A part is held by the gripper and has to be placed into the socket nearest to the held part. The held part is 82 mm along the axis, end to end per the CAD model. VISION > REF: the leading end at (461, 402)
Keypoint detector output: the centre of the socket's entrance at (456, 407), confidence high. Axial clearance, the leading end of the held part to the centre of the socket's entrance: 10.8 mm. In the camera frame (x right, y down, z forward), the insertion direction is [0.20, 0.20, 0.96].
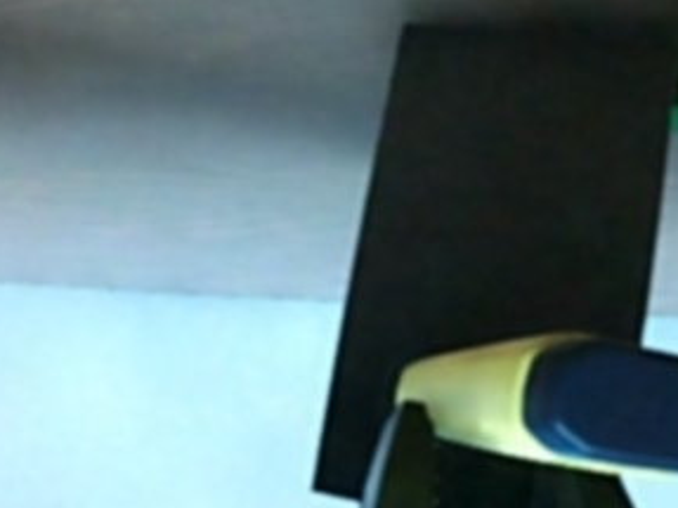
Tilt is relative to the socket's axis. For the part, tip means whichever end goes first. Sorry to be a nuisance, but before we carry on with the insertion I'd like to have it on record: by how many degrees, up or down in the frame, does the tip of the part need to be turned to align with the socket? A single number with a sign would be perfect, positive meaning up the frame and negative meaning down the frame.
-2.6°
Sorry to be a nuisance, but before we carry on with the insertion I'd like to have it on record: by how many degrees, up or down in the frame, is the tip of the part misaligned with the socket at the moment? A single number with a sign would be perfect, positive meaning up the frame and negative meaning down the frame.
+2.6°
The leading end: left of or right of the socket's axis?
Right
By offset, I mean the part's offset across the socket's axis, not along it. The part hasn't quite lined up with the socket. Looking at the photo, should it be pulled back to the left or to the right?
It should be pulled back to the left.
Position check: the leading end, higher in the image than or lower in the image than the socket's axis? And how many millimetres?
Higher, 1 mm
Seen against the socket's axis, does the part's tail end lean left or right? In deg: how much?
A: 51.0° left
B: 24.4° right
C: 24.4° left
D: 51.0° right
B
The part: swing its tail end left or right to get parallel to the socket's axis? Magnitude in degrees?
Left, 24.4°
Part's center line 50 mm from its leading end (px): (545, 405)
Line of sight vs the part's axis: 12.0°
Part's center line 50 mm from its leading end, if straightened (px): (376, 387)
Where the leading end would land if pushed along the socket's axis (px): (473, 404)
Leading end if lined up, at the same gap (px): (443, 405)
